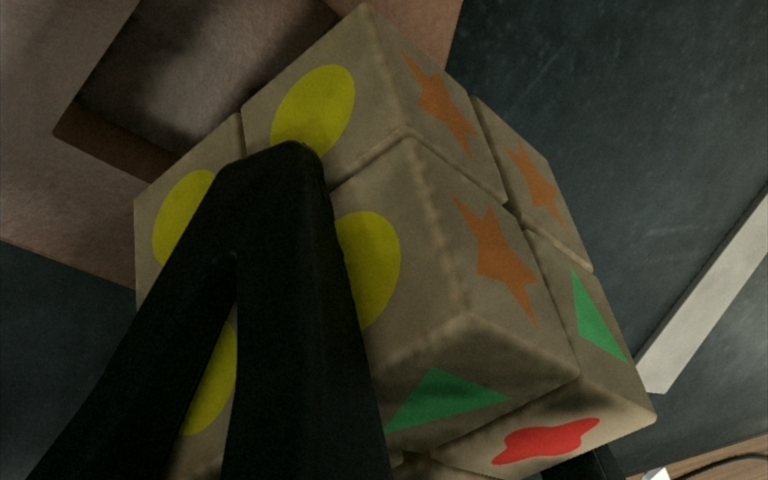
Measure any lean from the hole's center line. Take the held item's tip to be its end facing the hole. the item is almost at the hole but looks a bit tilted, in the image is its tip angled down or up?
its tip is angled up.

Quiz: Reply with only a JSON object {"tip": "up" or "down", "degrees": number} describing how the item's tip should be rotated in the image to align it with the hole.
{"tip": "down", "degrees": 18}

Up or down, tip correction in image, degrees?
Down 18°

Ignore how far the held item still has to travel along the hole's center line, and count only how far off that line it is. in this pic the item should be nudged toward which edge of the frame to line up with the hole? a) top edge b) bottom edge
b

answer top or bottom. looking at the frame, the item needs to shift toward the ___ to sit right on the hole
bottom

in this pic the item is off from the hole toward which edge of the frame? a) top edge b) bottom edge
a

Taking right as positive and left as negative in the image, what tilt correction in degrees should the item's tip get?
-15°

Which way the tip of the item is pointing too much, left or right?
It points too much to the right.

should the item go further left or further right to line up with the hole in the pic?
further left
